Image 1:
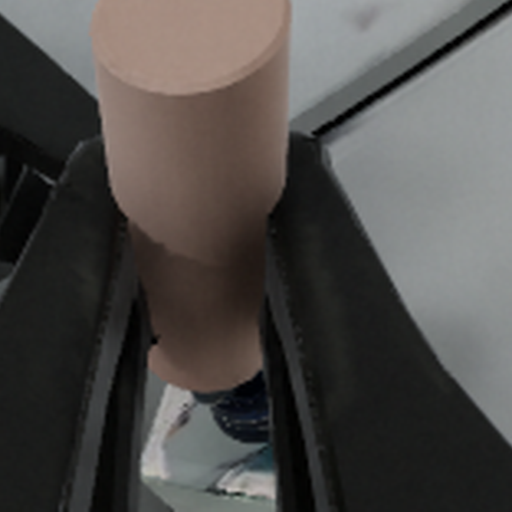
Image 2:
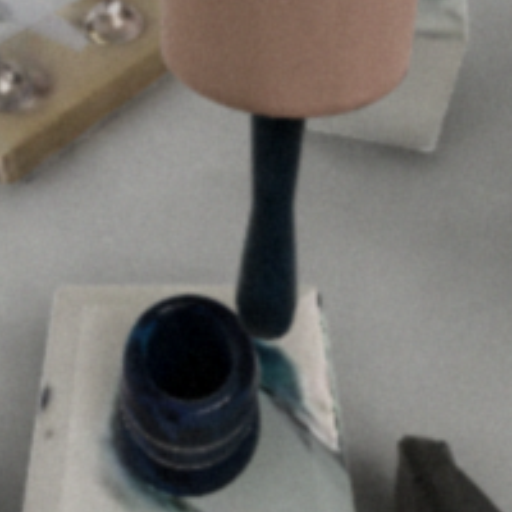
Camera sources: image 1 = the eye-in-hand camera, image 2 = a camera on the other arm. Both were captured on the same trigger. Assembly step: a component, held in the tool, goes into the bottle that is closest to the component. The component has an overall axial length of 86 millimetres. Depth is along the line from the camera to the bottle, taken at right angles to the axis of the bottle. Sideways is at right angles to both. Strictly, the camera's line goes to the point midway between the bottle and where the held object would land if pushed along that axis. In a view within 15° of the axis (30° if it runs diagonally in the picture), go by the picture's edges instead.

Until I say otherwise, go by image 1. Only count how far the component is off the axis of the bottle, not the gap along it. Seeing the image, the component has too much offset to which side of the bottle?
The left
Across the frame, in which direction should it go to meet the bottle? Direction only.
right
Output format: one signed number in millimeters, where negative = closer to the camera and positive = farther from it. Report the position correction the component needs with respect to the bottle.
3
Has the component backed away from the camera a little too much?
No
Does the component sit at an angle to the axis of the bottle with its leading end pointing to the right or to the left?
left
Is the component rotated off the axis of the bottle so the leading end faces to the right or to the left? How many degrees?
left, 9°
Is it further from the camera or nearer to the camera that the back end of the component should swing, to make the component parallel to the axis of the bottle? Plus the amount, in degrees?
further, 9°
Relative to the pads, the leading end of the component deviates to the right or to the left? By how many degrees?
0°
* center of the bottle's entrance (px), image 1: (241, 371)
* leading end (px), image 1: (209, 393)
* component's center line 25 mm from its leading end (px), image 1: (205, 328)
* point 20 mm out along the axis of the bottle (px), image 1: (207, 315)
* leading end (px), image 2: (264, 326)
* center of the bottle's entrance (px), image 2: (189, 350)
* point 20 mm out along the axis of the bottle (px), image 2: (190, 206)
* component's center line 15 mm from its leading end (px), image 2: (274, 173)
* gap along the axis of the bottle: 6 mm
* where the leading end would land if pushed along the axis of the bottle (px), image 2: (259, 366)
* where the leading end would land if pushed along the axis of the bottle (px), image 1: (220, 408)
